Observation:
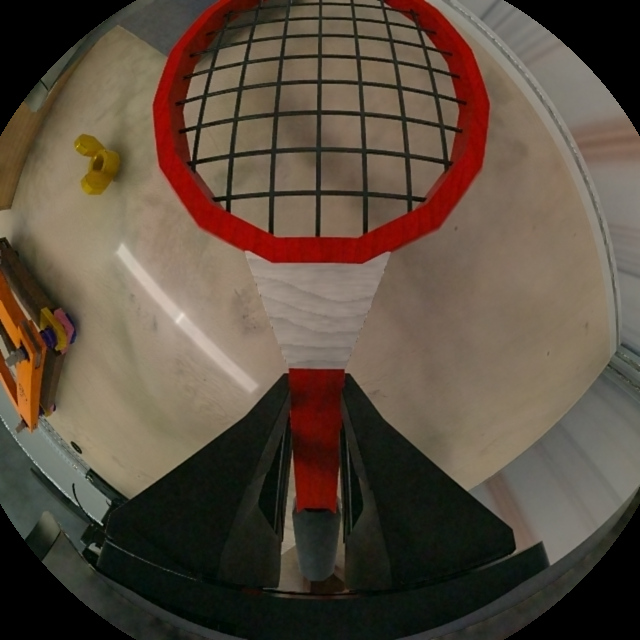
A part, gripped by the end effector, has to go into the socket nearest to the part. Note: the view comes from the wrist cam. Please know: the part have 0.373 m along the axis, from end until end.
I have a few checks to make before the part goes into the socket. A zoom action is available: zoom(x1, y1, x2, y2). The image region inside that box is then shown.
zoom(260, 520, 380, 640)
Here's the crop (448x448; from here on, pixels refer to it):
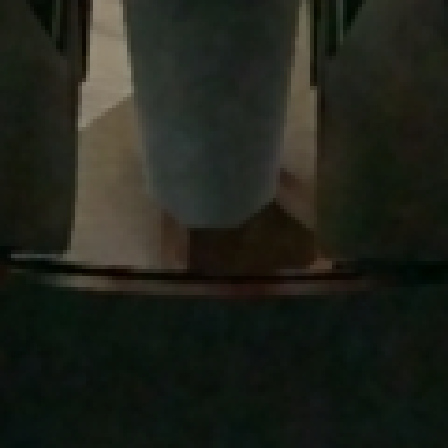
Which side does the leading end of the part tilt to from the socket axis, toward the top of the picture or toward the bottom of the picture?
Down
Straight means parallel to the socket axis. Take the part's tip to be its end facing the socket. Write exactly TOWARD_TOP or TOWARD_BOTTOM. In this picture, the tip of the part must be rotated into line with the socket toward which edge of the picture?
TOWARD_TOP
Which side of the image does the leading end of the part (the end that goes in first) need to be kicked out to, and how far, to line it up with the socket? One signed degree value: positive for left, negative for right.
-3°
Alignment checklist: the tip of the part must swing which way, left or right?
right
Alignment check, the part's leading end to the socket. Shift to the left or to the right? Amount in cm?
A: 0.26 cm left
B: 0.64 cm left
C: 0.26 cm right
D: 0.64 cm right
D
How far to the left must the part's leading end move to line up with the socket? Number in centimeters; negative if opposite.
-0.64
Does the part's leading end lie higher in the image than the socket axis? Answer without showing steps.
Yes
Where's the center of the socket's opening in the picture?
[247, 237]
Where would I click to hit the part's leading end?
[212, 176]
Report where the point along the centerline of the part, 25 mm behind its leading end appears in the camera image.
[211, 128]
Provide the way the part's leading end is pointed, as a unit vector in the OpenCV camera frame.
[-0.01, 0.98, 0.21]
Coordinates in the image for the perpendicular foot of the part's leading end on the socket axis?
[246, 232]
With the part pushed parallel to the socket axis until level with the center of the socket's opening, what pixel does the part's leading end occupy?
[213, 182]
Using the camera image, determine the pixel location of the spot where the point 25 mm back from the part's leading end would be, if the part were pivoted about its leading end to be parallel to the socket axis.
[202, 145]
